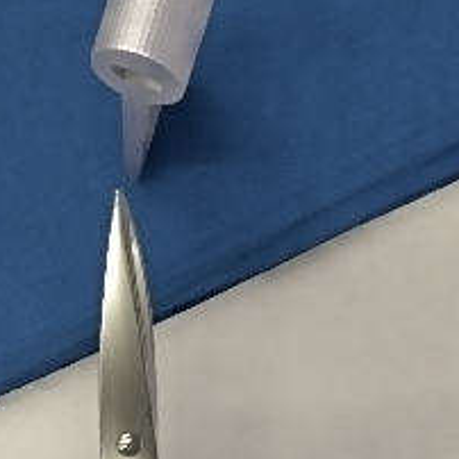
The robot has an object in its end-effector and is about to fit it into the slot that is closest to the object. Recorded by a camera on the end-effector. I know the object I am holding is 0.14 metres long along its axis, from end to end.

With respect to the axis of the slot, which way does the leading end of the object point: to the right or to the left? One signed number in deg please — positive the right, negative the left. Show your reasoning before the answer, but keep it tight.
Leading end at (119, 188)
30 mm back along its center line: (126, 355)
If it were straight, that would be at (69, 347)
The difference has a component of 58.5 px to the right
At about 5.35 px/mm, that's 58.5 / 5.35 = 10.9 mm
Its tail end leans asin(10.9 / 30) = 21° that way, so its leading end points to the left
Answer: -21

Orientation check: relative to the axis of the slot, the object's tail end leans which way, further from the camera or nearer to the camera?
Further

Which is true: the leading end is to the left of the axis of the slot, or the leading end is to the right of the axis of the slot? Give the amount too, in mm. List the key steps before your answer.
Leading end at (119, 188), slot at (136, 78)
Gap along the axis ≈ 19.4 mm
Pushed straight in, it lands at (152, 83)
Its miss has a component of 16.7 px to the right
Scale that way ≈ 5.65 px/mm
Offset = 16.7 / 5.65 = 3.0 mm
Answer: 3.0 mm right

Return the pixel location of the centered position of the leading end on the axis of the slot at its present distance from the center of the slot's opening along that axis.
(103, 183)
